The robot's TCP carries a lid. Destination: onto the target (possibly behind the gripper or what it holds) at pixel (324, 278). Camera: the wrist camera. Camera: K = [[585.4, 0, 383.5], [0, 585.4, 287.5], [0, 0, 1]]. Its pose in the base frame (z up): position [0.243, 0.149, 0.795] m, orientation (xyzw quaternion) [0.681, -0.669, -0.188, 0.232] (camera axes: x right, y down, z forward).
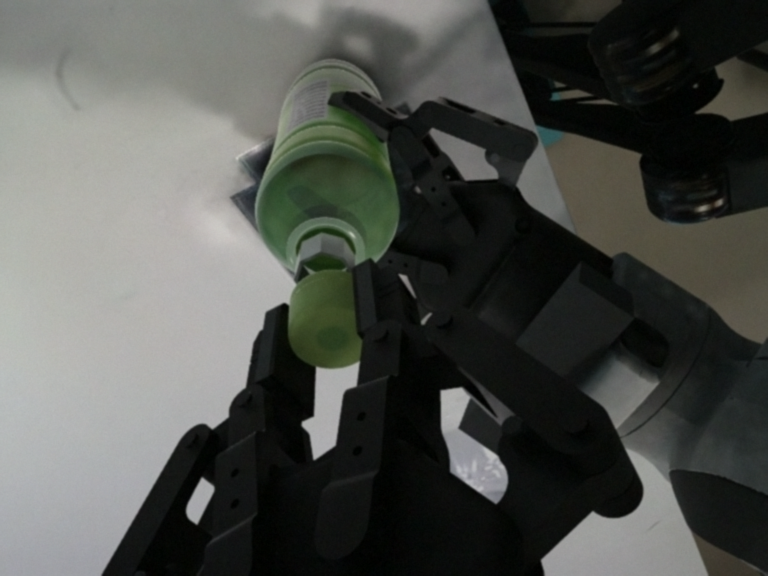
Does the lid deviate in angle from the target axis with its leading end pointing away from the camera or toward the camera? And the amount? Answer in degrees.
Toward, 1 degree
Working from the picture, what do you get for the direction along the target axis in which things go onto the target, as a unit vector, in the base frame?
[0.00, 0.00, -1.00]
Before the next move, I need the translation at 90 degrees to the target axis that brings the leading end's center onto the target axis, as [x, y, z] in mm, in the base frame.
[-7.1, 3.5, 0.0]
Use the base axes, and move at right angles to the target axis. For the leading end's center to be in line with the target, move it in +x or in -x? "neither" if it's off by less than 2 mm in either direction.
-x
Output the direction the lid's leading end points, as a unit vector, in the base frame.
[0.03, 0.02, -1.00]
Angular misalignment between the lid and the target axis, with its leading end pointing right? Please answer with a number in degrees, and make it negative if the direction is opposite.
-2
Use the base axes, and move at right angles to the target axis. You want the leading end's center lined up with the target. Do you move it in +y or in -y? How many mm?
+y, 3.5 mm
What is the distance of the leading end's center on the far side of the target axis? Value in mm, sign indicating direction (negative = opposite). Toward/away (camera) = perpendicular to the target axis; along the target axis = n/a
-7.3
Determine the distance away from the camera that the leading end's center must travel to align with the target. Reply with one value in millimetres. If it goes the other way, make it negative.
7.3
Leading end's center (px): (332, 304)
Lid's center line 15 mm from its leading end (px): (332, 332)
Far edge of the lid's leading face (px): (330, 336)
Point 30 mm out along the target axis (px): (322, 325)
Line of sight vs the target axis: 34 degrees
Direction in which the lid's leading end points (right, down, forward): [-0.08, -0.59, 0.80]
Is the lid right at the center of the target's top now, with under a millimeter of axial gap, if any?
No
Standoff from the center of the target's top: 27.2 mm
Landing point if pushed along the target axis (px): (333, 262)
